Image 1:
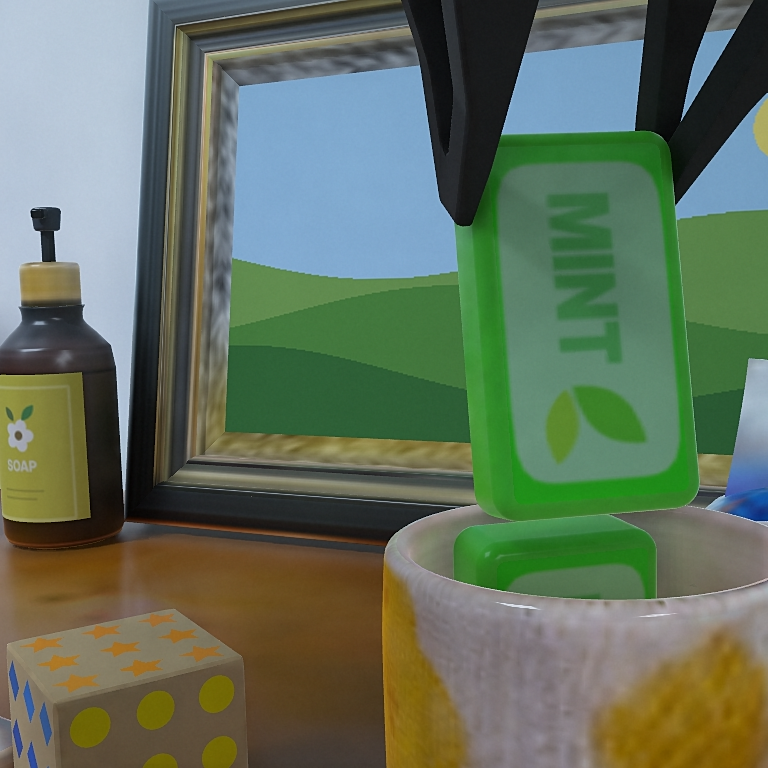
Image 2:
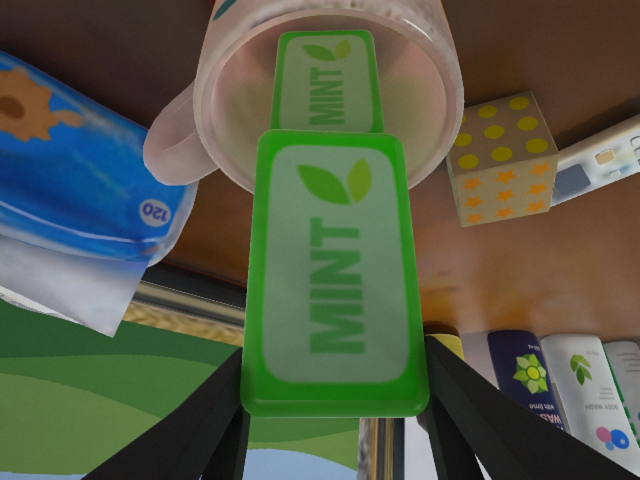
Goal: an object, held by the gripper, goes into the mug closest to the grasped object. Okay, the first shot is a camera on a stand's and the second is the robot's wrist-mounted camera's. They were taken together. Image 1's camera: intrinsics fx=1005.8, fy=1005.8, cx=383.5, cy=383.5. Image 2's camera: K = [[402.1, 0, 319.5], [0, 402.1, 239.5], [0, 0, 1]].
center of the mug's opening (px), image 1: [588, 539]
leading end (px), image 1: [586, 513]
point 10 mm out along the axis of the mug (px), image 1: [588, 497]
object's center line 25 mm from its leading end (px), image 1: [577, 403]
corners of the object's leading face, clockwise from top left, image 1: [482, 517], [657, 503], [697, 508], [506, 524]
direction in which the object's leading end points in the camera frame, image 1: [0.07, 1.00, -0.06]
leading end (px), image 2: [329, 148]
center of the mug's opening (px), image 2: [327, 135]
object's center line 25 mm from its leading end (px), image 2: [330, 211]
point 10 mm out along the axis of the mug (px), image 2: [328, 155]
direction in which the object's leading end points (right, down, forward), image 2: [0.00, -0.92, 0.40]
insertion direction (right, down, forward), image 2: [0.00, -0.84, 0.55]
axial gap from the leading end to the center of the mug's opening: 6.3 mm
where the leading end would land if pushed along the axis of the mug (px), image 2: [328, 135]
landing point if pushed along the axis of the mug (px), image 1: [586, 539]
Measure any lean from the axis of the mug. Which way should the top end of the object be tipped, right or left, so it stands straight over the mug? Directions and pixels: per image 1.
It should be tipped right.
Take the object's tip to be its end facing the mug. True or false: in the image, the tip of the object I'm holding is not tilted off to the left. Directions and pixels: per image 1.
True
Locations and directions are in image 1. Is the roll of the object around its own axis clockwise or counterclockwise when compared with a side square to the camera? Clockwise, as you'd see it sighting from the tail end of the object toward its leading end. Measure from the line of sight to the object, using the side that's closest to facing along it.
counterclockwise
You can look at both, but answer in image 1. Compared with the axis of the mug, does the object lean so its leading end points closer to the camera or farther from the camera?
closer
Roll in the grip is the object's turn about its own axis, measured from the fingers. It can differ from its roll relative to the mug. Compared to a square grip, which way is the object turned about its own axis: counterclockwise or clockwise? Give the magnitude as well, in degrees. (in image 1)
6° clockwise
